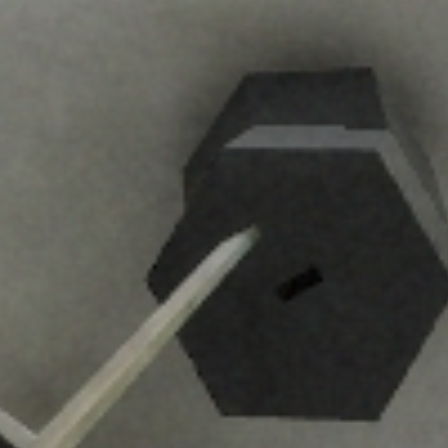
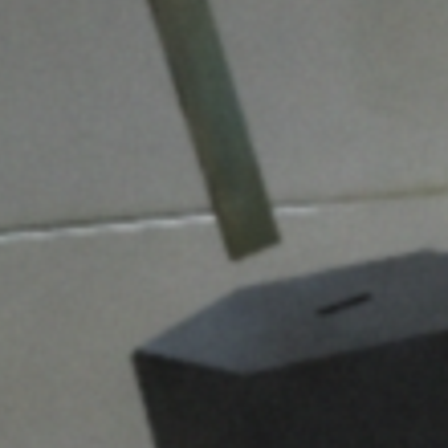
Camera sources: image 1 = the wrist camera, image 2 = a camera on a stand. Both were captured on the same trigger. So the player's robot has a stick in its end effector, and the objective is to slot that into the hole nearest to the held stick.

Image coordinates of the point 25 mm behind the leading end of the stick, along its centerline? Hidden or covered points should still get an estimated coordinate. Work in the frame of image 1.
(201, 282)

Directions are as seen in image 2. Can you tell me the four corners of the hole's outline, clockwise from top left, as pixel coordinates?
(311, 313), (365, 294), (378, 296), (324, 315)

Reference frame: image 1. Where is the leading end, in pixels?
(240, 240)

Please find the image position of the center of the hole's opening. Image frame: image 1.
(298, 284)

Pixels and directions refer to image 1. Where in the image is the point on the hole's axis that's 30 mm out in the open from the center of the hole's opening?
(277, 322)

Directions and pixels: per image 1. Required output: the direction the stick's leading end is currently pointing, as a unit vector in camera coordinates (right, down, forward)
[0.25, -0.05, 0.97]

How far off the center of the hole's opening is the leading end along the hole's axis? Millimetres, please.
5 mm

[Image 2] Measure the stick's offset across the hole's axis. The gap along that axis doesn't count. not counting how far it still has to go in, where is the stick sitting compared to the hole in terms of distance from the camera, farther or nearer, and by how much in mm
farther, 5 mm

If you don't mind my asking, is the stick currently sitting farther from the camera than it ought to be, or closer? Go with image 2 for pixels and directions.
farther

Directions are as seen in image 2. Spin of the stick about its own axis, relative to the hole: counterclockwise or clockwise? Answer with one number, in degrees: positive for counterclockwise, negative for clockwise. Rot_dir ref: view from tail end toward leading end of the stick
-1

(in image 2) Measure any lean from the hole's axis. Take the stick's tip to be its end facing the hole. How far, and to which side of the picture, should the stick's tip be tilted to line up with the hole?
4° to the left

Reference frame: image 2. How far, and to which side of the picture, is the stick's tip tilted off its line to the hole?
4° to the right

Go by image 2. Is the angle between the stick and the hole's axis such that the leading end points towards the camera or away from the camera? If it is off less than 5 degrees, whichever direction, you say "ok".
ok

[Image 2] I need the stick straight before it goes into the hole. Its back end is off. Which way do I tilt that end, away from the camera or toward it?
Away from the camera.

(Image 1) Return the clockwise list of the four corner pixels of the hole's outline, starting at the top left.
(273, 288), (315, 265), (324, 280), (282, 303)

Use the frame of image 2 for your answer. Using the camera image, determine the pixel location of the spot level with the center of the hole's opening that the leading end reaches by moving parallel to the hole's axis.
(268, 306)

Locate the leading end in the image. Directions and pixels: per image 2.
(255, 250)

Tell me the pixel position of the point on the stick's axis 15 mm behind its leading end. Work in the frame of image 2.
(203, 82)

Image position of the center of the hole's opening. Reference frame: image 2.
(345, 304)

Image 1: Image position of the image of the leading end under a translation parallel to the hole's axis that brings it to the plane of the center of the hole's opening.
(244, 235)

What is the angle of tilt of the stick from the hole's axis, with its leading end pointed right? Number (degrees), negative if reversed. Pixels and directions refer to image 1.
+4
